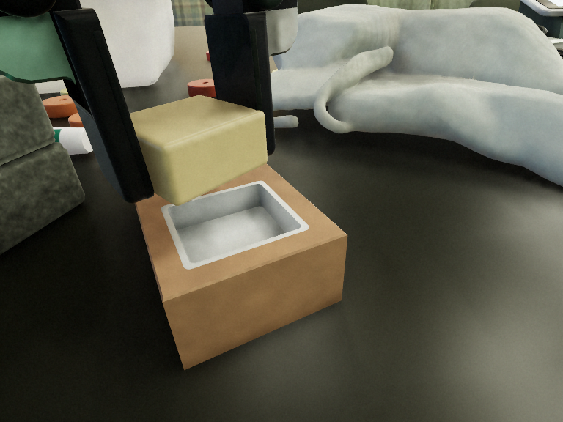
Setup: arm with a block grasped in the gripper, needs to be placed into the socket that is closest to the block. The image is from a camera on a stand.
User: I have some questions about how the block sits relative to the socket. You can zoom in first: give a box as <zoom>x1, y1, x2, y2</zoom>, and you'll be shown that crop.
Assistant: <zoom>50, 40, 330, 320</zoom>
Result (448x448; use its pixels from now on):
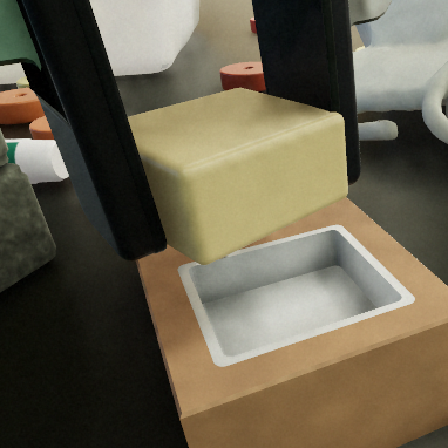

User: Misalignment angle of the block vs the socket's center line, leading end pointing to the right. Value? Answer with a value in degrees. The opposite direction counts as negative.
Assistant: 0.0

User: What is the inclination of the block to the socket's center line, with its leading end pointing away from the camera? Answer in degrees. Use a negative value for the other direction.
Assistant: 0.3

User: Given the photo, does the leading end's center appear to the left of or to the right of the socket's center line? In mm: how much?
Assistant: 8 mm left

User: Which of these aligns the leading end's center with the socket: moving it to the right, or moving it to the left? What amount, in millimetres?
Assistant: 8 mm right

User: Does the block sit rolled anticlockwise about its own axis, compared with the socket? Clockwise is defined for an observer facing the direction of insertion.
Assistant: yes

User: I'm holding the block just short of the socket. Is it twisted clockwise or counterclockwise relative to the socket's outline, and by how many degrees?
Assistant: Counterclockwise, 20.7 degrees.

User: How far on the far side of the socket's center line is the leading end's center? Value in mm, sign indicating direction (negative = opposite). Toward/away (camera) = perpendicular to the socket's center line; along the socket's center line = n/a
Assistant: 5

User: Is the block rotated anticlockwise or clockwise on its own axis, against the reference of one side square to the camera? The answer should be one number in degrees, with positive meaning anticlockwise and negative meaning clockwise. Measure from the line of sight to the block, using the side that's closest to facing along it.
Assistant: 31.1

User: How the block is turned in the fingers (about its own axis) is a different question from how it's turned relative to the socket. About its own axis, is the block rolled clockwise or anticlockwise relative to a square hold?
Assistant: anticlockwise
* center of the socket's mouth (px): [290, 282]
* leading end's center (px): [232, 205]
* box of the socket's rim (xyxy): [186, 228, 405, 359]
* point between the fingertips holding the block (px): [230, 201]
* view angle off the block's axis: 65.0 deg
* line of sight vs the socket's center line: 56.6 deg
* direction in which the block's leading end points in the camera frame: [0.03, 0.83, 0.55]
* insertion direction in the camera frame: [0.03, 0.84, 0.55]
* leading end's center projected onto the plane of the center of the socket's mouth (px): [245, 275]
